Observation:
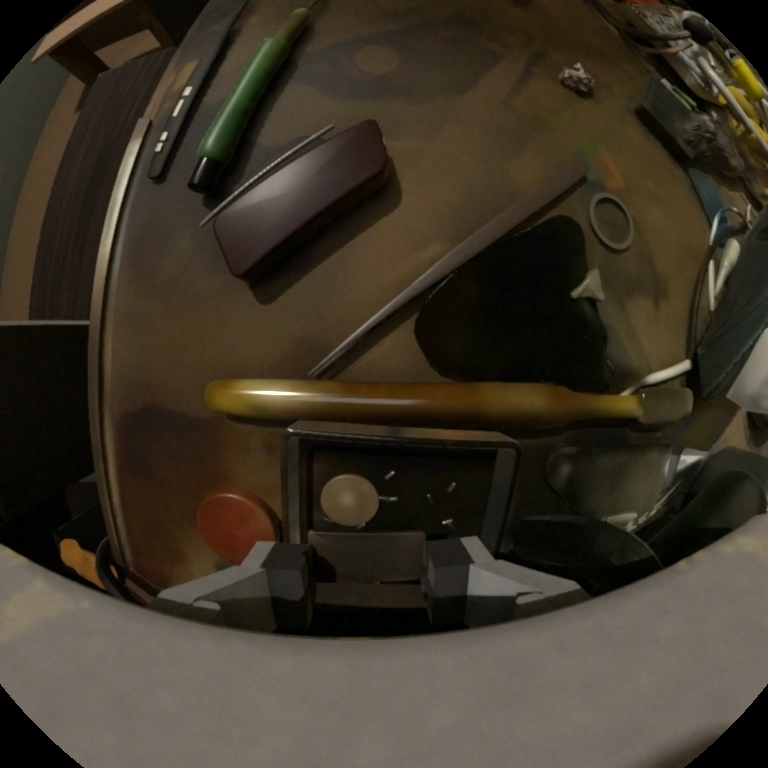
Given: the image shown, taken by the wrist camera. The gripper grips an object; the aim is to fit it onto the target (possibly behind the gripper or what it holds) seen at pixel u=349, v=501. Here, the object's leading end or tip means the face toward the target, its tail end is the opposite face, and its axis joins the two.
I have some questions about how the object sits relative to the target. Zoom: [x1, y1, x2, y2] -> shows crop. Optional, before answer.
[270, 410, 480, 620]
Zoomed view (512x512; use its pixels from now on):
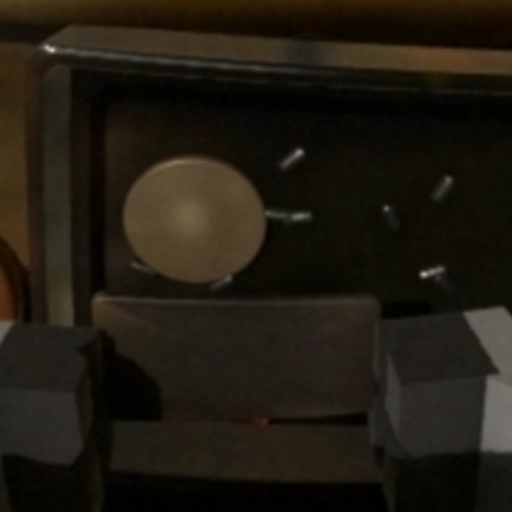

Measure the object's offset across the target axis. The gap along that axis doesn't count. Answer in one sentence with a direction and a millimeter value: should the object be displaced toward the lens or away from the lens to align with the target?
It should be displaced 1.5 mm toward the lens.

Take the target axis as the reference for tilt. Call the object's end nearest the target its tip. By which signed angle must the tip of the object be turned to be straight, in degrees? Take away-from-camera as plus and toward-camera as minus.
-8°
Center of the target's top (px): (194, 224)
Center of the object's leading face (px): (239, 352)
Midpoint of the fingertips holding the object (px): (239, 375)
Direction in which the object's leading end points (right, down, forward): [-0.05, 0.00, 1.00]
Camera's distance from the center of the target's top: 11.6 cm
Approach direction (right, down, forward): [-0.03, -0.14, 0.99]
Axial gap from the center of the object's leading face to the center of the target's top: 0.0273 m
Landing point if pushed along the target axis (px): (241, 237)
